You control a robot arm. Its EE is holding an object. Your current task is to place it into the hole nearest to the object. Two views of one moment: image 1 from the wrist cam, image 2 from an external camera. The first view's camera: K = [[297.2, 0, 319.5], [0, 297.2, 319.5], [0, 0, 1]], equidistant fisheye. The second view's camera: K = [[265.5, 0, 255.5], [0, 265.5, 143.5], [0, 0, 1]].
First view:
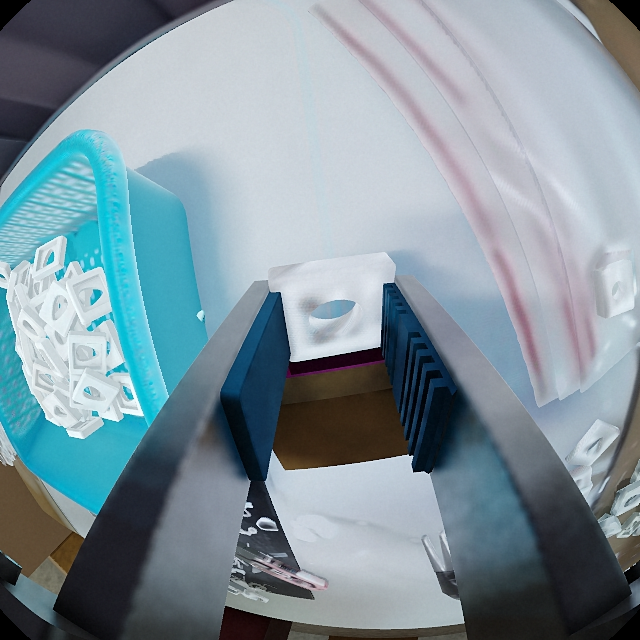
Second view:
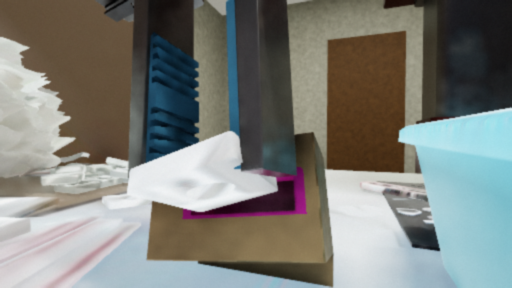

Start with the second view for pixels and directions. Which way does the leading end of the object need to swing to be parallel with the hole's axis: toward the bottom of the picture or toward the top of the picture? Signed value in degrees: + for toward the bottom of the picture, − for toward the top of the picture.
-4
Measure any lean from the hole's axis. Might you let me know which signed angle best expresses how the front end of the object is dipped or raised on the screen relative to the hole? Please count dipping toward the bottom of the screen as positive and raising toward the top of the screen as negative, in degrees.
+4°
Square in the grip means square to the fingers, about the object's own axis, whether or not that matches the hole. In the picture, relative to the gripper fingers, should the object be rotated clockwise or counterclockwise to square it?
It should be rotated clockwise.
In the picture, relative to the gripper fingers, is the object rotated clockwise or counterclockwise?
It's rotated counterclockwise.
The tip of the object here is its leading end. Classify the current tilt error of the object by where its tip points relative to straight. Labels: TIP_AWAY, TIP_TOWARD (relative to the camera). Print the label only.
TIP_TOWARD
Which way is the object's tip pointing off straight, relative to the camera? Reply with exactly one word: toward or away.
toward
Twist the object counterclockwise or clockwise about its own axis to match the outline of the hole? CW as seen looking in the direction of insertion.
clockwise
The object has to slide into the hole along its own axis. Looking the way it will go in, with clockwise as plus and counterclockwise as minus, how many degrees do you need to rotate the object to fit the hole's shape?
+9°
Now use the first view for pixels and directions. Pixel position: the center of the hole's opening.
(337, 354)
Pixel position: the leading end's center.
(335, 348)
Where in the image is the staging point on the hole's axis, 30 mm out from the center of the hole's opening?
(318, 268)
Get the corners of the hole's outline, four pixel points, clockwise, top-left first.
(283, 351), (391, 333), (399, 357), (279, 376)
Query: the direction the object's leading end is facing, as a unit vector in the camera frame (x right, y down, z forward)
[0.06, 0.78, 0.62]
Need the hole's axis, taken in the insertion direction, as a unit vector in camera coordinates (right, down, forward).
[0.20, 0.83, 0.51]
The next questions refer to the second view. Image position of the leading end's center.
(236, 191)
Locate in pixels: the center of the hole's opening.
(239, 194)
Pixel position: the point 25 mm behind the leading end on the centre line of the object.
(186, 168)
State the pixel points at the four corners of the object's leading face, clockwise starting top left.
(199, 192), (276, 169), (279, 190), (200, 212)
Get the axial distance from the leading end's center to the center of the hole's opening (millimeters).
3.0 mm
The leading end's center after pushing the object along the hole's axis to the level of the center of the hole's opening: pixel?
(240, 192)
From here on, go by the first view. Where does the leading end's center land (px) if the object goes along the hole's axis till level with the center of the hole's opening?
(337, 355)
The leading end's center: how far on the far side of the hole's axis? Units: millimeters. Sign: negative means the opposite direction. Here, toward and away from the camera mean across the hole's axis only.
-0.4
